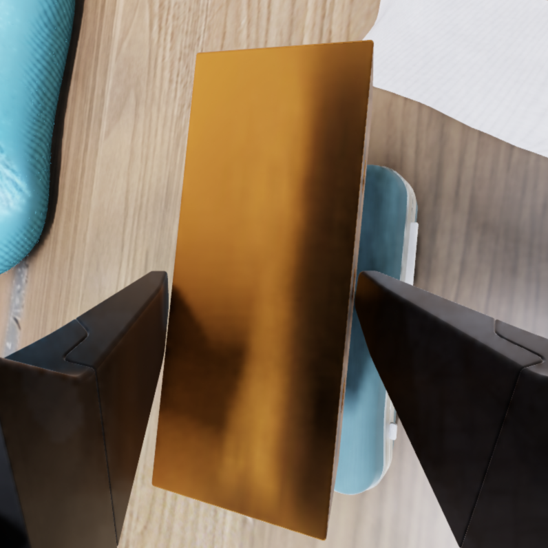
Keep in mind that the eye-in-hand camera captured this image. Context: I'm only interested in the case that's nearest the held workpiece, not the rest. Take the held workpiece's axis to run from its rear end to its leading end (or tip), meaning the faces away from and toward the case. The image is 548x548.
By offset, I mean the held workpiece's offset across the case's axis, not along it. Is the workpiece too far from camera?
No
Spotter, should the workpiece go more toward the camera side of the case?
No
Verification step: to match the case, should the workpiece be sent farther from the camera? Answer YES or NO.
YES
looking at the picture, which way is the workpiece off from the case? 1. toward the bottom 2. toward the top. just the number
2
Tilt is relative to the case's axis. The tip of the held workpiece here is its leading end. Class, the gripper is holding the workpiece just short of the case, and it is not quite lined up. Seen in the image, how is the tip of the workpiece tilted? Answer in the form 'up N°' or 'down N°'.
up 3°
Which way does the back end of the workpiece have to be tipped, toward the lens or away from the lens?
Away from the lens
